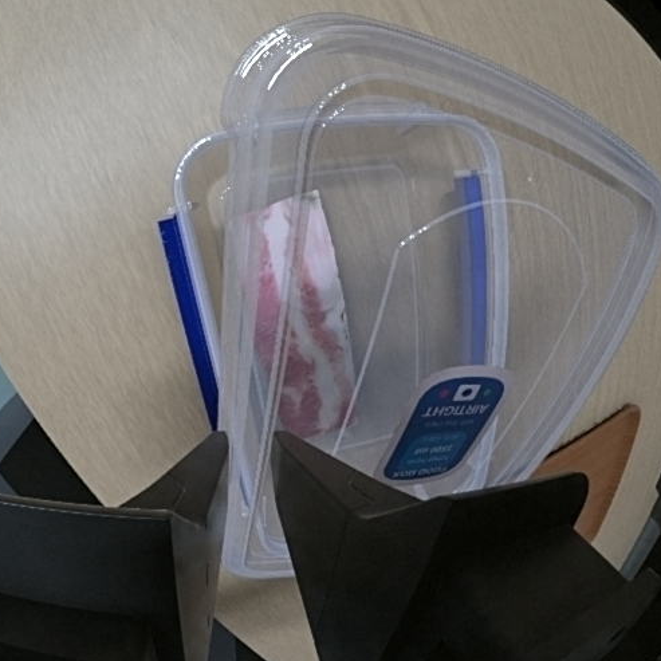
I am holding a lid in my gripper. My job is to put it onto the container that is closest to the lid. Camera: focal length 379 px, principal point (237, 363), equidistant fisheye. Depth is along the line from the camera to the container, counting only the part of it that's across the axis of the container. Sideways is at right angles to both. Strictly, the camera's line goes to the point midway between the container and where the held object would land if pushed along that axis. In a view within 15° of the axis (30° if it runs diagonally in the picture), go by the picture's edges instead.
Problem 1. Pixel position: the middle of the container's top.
(384, 375)
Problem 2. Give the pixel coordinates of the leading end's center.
(424, 409)
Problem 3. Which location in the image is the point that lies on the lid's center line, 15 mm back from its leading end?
(441, 442)
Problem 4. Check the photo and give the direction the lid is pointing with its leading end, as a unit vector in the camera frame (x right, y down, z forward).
[-0.05, -0.62, 0.78]
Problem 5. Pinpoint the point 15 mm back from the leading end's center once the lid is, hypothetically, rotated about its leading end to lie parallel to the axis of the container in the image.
(445, 432)
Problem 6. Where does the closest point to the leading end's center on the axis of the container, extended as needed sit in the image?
(417, 412)
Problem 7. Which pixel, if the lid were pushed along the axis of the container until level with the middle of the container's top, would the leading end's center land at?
(390, 373)
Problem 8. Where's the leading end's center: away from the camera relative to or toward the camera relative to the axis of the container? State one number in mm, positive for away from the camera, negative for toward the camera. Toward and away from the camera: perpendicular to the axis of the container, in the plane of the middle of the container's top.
+1.4
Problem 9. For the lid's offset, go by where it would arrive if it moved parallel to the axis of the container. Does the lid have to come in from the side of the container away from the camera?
Yes
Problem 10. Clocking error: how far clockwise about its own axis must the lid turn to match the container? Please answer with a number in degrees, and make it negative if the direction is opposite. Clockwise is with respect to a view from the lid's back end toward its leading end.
-14
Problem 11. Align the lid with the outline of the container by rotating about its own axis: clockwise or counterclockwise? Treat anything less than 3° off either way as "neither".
Counterclockwise
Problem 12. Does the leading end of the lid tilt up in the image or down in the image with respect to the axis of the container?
Up
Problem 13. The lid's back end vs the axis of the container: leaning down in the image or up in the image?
Down
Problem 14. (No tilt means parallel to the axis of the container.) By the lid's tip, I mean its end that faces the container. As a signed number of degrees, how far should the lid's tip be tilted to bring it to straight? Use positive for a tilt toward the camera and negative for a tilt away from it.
-11°
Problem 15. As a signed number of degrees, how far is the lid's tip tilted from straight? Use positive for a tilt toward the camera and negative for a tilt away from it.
+11°
